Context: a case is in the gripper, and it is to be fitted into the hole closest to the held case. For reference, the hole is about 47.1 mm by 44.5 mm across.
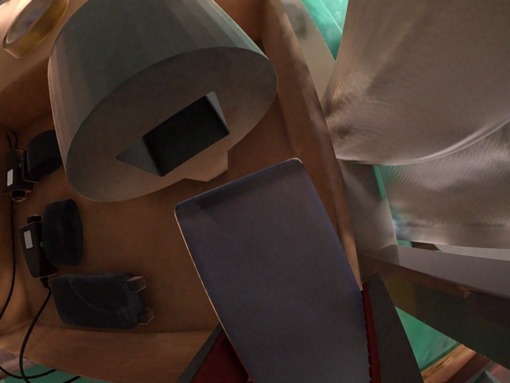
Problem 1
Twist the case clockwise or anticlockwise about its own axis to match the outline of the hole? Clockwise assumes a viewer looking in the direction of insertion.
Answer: Anticlockwise
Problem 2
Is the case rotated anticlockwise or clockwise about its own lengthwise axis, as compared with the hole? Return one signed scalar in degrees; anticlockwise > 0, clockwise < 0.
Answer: -10
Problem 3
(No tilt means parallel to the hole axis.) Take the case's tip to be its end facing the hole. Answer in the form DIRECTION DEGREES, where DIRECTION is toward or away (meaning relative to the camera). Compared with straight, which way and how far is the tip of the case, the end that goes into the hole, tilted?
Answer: away 4
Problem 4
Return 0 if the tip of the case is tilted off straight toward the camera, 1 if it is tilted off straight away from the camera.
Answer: 1
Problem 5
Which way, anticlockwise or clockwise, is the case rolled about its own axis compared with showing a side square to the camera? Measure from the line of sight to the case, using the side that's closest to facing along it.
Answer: Clockwise
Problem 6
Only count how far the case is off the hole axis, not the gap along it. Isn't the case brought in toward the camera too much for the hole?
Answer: Yes
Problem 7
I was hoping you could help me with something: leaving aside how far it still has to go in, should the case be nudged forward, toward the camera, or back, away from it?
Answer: back
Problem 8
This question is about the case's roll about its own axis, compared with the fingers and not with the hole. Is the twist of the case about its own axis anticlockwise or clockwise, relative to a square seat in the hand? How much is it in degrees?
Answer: 33 deg clockwise
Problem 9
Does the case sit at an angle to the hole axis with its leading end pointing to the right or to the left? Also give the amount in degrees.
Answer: 8 deg right
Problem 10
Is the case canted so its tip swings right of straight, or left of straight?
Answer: Right
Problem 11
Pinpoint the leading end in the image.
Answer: (235, 195)
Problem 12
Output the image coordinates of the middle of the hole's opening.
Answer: (181, 142)
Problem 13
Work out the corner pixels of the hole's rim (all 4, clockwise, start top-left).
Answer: (113, 158), (214, 90), (230, 133), (162, 177)
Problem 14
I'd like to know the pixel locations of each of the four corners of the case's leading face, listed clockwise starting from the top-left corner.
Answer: (170, 204), (298, 154), (274, 189), (194, 222)
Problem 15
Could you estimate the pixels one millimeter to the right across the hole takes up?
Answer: 2.2
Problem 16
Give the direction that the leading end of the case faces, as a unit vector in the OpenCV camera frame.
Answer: [-0.40, -0.90, 0.19]
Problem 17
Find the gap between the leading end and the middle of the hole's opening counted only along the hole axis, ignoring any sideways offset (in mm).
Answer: 33.5
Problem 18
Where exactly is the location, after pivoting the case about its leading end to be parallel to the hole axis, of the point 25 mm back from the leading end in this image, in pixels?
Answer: (269, 248)
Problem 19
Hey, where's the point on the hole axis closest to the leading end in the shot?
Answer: (218, 207)
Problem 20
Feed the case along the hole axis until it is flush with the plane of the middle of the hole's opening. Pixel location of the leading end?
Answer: (196, 128)
